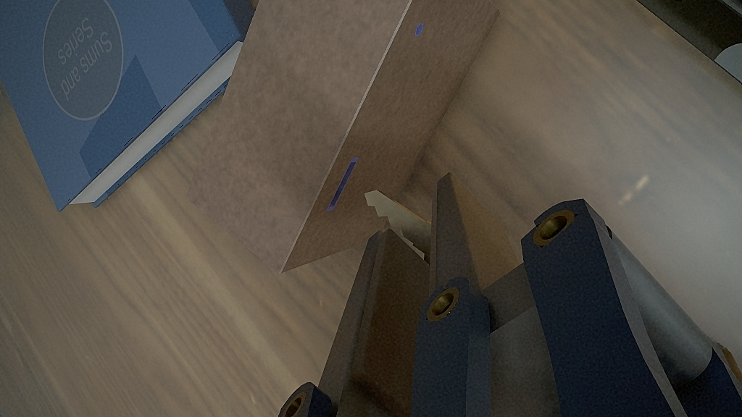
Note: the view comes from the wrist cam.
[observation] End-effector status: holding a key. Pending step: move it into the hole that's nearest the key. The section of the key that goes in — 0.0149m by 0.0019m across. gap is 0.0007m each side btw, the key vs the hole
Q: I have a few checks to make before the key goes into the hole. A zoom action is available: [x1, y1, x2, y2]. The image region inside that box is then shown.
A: [300, 120, 450, 270]
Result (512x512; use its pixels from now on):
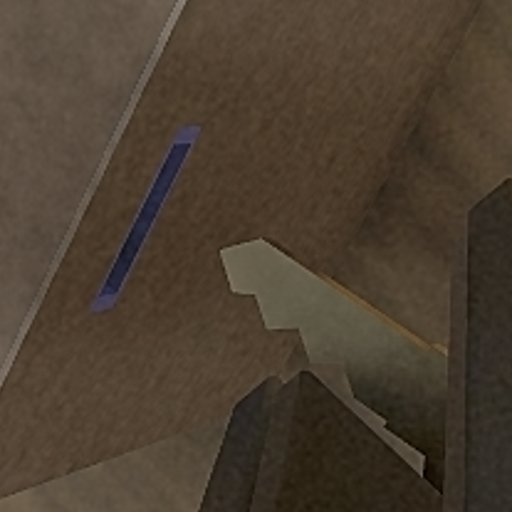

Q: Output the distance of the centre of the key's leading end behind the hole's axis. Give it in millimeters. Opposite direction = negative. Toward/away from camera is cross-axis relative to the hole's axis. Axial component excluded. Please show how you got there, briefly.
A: Leading end at (225,248), hole at (144,220)
Gap along the axis ≈ 9.5 mm
Pushed straight in, it lands at (144,192)
Its miss has a component of 16.6 px toward the viewer
Scale that way ≈ 4.48 px/mm
Offset = 16.6 / 4.48 = 3.7 mm
Answer: -3.7

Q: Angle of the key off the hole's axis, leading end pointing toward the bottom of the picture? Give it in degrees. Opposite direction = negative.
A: -1

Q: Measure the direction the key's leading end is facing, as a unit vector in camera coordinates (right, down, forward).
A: [-0.75, -0.55, 0.37]

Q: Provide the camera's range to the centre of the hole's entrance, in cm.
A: 15.6 cm

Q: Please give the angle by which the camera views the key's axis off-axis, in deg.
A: 67°

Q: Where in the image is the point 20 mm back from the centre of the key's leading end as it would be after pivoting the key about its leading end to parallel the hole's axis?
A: (408,373)
